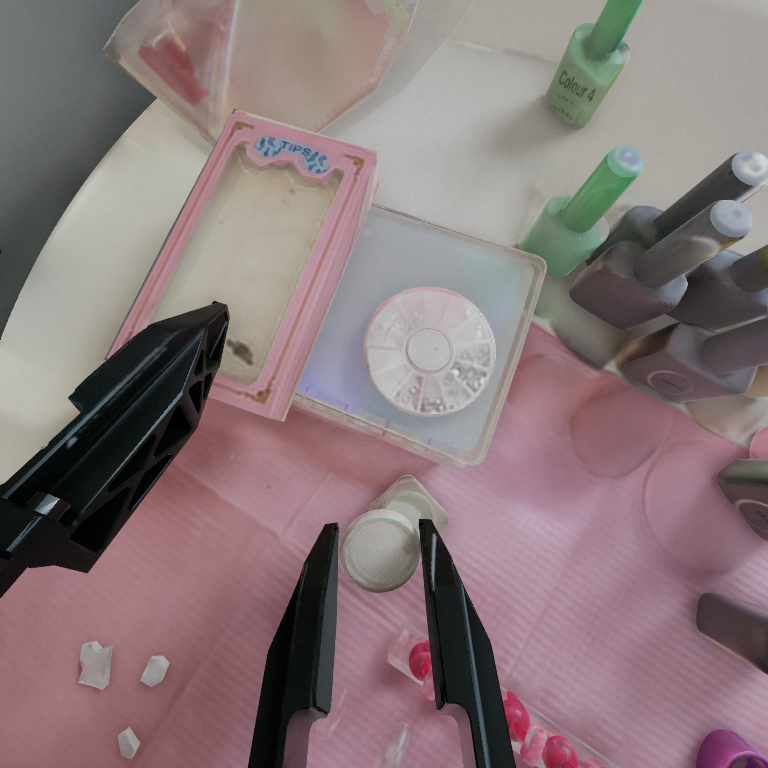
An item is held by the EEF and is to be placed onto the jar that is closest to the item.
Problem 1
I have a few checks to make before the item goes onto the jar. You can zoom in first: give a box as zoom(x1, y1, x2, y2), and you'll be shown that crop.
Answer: zoom(300, 450, 480, 630)
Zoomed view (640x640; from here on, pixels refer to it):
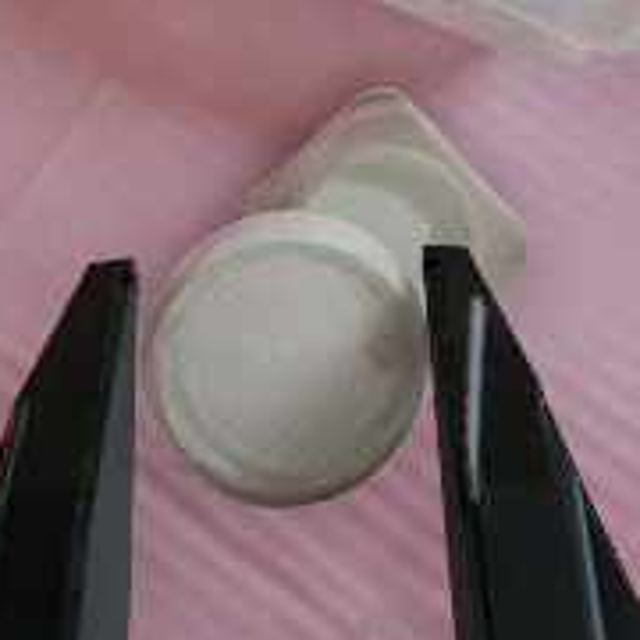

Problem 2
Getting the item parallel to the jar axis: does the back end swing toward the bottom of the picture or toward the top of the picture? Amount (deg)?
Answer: 10° up

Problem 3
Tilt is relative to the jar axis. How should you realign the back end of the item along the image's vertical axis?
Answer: Tilt it up

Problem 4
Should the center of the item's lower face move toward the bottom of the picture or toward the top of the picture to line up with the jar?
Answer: up

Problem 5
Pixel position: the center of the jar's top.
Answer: [381, 250]

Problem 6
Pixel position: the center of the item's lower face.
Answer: [287, 344]

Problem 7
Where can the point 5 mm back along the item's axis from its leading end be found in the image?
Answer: [286, 367]

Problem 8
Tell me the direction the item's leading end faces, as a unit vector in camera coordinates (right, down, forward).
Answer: [0.01, -0.01, 1.00]

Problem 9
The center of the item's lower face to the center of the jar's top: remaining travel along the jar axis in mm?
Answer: Hard to tell from nearly end-on: roughly 8 to 25 mm. A side view would settle it.

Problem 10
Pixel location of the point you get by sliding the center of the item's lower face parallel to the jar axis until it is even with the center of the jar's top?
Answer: [289, 301]
